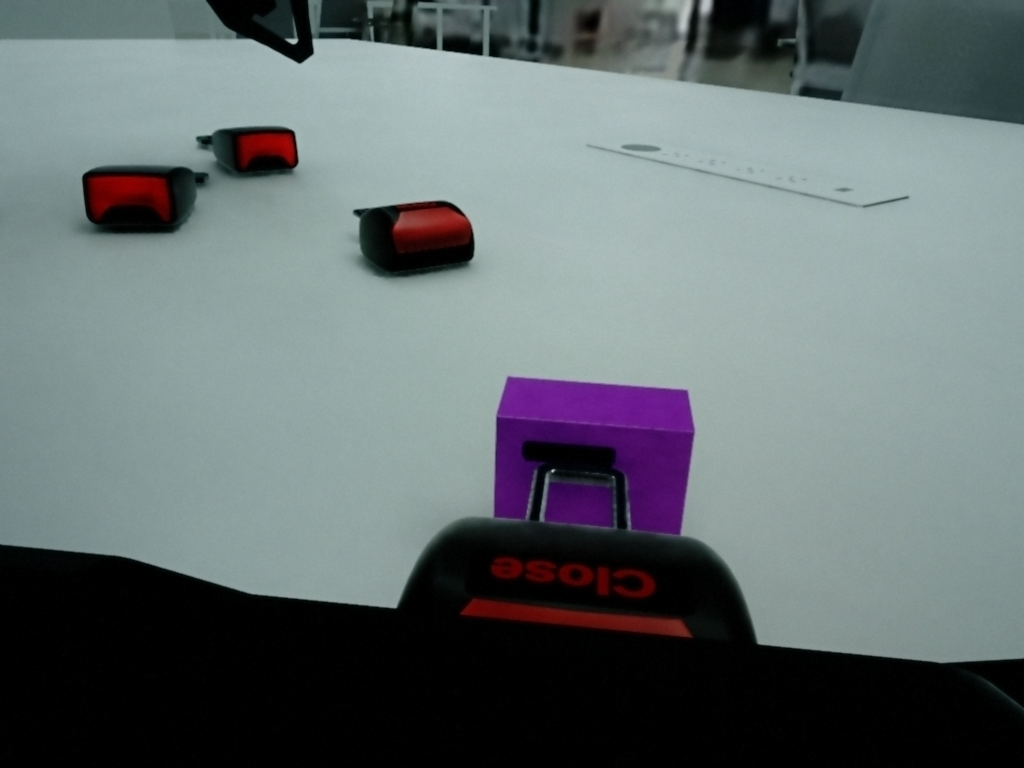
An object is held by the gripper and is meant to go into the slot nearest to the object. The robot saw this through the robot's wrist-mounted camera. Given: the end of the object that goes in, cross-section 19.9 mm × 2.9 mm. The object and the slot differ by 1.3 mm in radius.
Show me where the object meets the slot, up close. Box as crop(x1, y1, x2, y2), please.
crop(330, 210, 790, 670)
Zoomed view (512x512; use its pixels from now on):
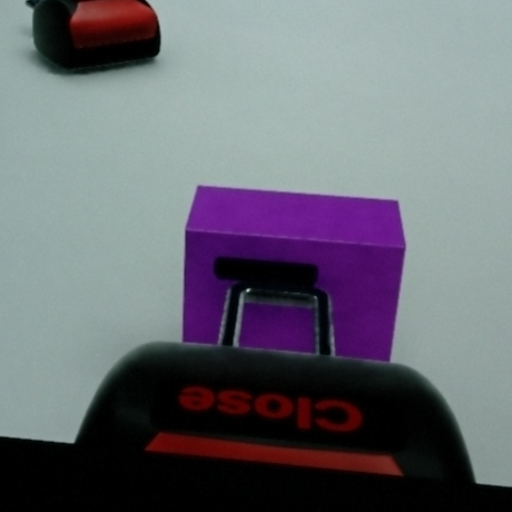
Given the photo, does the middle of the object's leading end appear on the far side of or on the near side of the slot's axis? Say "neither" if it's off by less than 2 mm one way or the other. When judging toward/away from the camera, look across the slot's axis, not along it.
Near side
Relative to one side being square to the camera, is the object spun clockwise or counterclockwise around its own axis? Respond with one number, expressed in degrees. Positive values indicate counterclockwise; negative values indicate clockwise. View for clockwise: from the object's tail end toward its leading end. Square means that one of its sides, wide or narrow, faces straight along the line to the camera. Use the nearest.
-1
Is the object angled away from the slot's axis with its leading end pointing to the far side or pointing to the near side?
Far side
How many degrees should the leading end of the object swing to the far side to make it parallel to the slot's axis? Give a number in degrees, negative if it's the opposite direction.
-4
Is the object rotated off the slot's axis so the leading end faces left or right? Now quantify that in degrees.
0°
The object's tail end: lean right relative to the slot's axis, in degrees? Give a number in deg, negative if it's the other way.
0
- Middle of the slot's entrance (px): [265, 271]
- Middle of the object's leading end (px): [279, 288]
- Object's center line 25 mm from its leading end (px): [275, 353]
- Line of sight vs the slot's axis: 30°
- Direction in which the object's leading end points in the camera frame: [0.10, -0.35, 0.93]
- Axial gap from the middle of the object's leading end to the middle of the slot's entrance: 18.2 mm
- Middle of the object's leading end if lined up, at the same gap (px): [260, 316]
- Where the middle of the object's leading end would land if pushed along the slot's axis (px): [282, 245]
